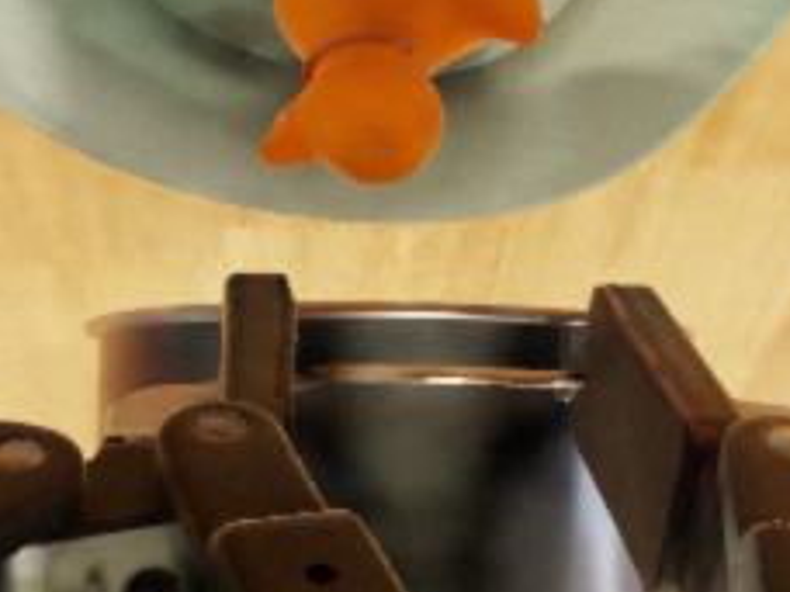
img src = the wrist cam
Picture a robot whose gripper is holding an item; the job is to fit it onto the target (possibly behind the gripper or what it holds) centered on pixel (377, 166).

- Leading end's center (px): [381, 329]
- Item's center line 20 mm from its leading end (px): [378, 453]
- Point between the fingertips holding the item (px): [430, 345]
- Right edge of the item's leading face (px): [690, 333]
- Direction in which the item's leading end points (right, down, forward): [0.02, -1.00, 0.05]
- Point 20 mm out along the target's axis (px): [378, 263]
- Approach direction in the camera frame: [0.04, -0.87, 0.48]
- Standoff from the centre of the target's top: 3.25 cm
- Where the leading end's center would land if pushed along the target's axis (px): [377, 168]
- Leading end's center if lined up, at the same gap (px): [380, 328]
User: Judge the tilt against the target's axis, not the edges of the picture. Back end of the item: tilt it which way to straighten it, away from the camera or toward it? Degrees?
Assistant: Toward the camera, 26°
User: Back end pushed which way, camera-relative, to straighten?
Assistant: Toward the camera.
